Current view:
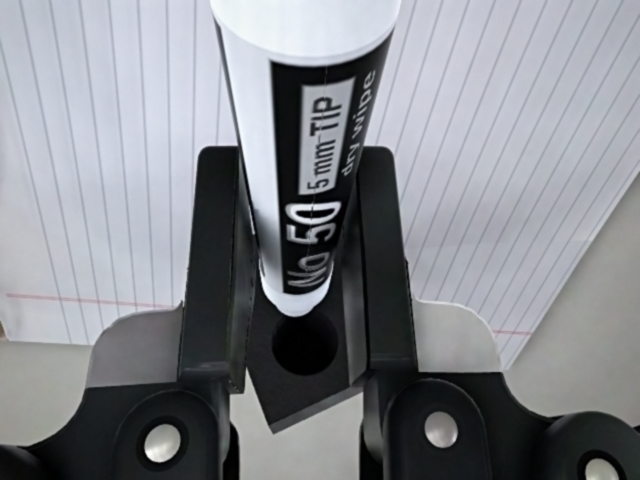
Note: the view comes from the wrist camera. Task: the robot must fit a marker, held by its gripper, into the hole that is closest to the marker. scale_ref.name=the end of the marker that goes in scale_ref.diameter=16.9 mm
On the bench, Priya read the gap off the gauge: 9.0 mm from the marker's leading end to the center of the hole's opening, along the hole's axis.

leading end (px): (295, 295)
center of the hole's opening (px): (304, 340)
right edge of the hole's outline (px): (338, 342)
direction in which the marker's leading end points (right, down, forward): [-0.06, 0.44, 0.90]
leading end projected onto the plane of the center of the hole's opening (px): (294, 305)
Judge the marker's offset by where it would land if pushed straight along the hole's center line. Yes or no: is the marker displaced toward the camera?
No
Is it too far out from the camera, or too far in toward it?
Too far out from the camera, 10 mm.
